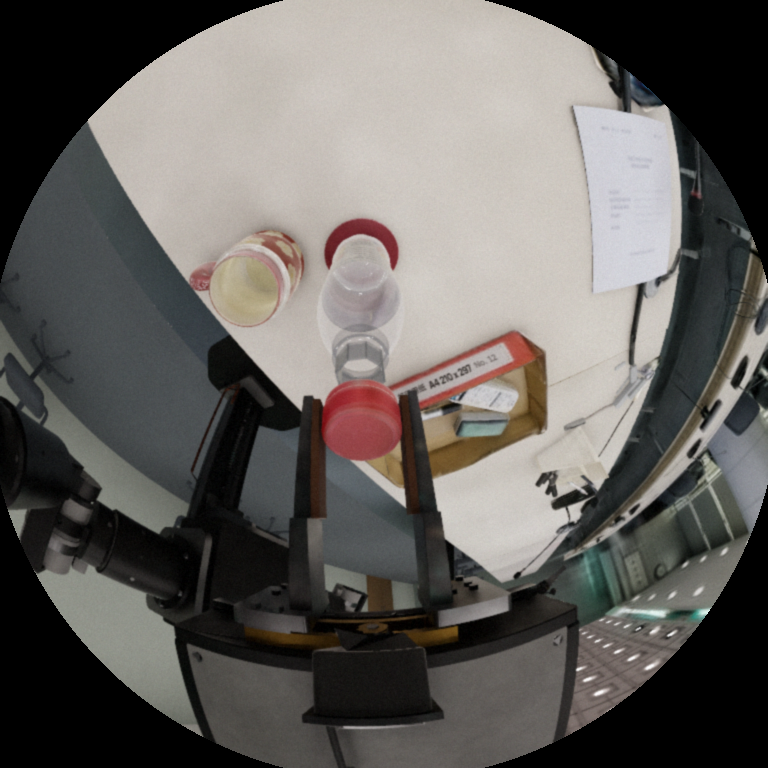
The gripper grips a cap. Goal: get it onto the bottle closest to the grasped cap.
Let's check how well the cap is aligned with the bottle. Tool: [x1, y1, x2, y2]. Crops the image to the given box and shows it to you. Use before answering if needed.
[270, 310, 450, 490]
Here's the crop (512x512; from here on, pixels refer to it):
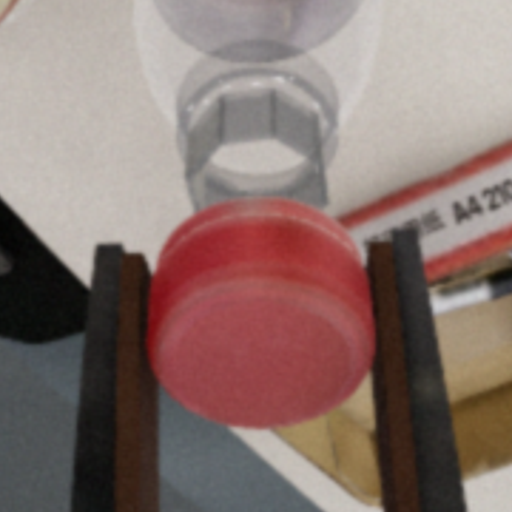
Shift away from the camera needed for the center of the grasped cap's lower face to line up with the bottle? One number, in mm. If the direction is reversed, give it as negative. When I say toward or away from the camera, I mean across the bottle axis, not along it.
5.0
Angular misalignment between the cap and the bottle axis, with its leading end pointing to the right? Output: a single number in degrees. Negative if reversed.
0
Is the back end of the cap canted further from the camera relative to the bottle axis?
No
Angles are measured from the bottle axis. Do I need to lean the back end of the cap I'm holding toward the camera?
No.
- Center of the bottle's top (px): [257, 191]
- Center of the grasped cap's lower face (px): [259, 280]
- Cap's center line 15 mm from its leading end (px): [261, 350]
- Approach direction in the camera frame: [-0.07, -0.67, 0.74]
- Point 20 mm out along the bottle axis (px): [257, 270]
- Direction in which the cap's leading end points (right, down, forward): [-0.08, -0.58, 0.81]
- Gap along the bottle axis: 26.7 mm
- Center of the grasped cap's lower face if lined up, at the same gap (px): [258, 301]
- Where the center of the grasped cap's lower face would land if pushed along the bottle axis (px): [258, 169]
